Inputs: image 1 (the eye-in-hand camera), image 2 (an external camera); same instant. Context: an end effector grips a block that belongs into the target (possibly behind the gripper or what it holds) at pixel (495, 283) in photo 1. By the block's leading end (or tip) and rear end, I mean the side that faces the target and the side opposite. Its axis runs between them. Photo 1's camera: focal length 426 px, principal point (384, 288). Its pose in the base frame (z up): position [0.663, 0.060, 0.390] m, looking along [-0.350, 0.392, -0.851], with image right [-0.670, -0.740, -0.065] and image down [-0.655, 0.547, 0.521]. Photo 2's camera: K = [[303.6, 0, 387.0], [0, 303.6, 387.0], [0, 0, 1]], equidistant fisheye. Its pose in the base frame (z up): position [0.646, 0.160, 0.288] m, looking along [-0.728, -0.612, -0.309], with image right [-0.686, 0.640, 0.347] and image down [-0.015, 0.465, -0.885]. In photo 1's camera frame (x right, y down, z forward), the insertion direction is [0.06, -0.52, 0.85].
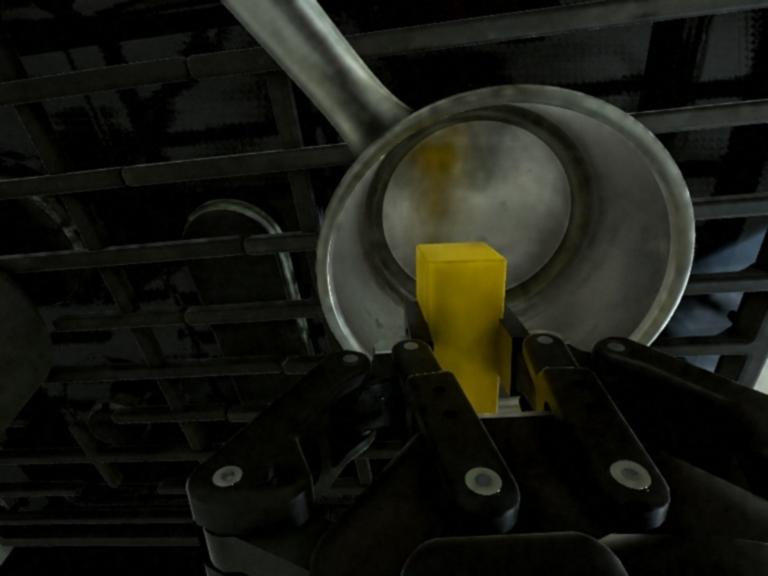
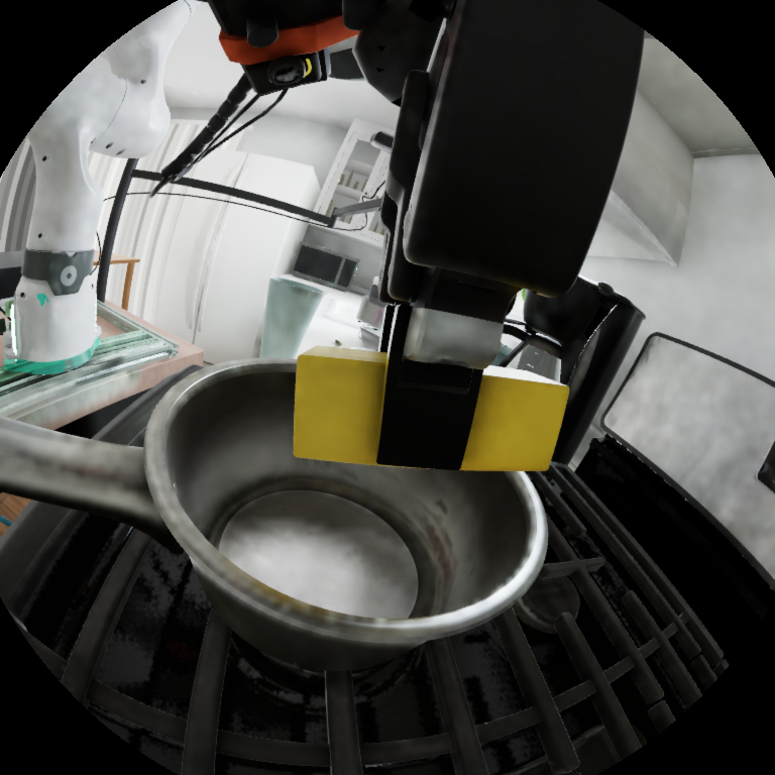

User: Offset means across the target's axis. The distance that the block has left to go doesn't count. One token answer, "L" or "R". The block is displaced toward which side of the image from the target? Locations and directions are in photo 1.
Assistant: L
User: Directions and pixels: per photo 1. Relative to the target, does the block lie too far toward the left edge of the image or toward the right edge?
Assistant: It lies too far toward the left edge.
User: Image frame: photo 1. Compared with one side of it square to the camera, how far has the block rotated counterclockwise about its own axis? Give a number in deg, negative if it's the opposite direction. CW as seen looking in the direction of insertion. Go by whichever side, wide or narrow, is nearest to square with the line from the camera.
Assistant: -25
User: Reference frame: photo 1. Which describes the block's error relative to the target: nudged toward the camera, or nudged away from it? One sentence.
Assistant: It's nudged away from the camera.
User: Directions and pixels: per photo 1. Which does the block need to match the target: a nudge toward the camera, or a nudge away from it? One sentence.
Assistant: It needs a nudge toward the camera.
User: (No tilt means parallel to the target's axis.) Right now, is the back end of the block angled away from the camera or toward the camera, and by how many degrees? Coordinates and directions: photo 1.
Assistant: Toward the camera, 11 degrees
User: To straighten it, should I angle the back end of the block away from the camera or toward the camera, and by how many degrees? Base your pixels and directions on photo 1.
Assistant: Away from the camera, 11 degrees
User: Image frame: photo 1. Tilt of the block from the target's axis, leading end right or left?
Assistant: left
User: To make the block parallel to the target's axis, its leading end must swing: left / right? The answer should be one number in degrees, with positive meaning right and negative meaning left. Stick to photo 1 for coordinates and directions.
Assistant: 10
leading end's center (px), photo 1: (448, 332)
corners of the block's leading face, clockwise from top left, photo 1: (415, 243), (484, 240), (476, 408), (416, 412)
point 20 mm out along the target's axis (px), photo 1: (503, 309)
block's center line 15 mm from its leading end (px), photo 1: (456, 348)
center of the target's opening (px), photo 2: (364, 439)
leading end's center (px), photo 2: (425, 450)
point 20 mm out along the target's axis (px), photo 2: (382, 392)
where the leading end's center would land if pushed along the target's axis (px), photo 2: (409, 482)
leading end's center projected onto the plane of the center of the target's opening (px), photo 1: (446, 314)
